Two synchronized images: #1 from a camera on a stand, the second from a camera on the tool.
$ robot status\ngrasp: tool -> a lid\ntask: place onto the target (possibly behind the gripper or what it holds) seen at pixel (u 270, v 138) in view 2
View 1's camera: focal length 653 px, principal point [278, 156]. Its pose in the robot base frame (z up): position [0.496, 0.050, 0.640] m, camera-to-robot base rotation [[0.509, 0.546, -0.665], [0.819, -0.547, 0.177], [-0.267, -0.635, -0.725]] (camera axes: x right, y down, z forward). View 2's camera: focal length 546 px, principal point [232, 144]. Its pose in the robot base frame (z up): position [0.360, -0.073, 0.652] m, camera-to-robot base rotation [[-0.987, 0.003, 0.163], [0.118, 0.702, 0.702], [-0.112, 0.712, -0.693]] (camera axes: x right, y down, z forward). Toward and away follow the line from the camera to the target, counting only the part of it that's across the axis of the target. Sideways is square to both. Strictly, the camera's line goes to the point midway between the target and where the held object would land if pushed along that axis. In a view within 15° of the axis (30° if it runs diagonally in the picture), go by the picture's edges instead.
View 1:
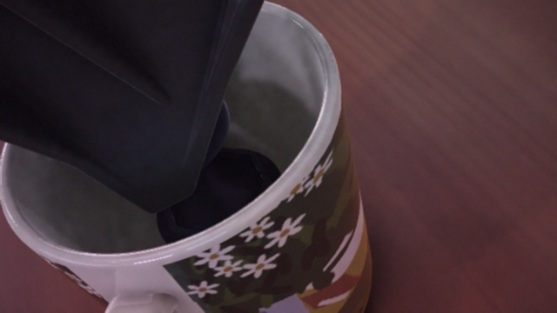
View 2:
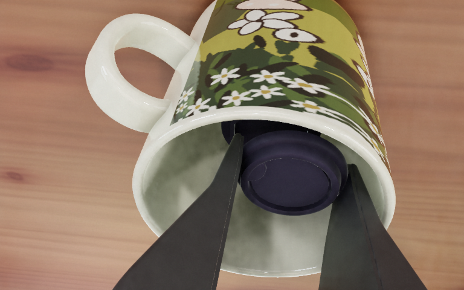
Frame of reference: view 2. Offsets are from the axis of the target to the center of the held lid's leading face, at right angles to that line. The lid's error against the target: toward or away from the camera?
Toward
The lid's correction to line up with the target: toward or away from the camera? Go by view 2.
Away
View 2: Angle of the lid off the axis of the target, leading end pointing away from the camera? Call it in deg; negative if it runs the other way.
-1
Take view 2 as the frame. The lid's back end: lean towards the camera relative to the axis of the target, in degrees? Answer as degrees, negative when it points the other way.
-1
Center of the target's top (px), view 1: [214, 189]
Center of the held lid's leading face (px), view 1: [160, 135]
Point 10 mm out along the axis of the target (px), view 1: [200, 165]
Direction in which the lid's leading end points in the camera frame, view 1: [0.24, 0.64, 0.73]
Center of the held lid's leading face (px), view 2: [290, 169]
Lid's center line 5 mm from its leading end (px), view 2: [289, 181]
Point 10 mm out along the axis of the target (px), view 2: [268, 159]
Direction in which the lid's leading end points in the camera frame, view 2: [0.13, -0.73, 0.67]
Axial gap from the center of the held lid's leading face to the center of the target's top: 18.2 mm
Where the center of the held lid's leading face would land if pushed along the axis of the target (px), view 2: [292, 130]
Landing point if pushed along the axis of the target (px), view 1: [187, 180]
